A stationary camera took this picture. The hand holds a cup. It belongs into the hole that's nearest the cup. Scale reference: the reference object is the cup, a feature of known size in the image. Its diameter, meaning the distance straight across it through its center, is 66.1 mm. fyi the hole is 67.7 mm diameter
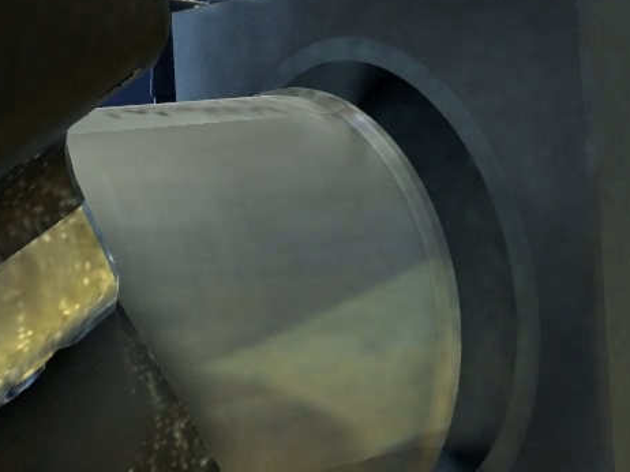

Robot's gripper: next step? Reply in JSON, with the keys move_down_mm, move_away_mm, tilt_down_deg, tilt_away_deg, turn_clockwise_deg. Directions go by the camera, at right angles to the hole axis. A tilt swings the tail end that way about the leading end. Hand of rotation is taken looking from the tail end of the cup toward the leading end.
{"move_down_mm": -2.1, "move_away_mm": -4.0, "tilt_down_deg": 3, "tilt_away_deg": 7, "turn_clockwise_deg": 0}
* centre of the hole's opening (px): [349, 275]
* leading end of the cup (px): [294, 302]
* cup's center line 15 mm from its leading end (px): [215, 315]
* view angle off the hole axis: 52°
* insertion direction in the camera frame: [0.80, -0.04, 0.60]
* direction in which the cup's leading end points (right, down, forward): [0.73, 0.05, 0.68]
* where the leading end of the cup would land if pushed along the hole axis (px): [337, 291]
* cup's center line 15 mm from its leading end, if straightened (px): [209, 322]
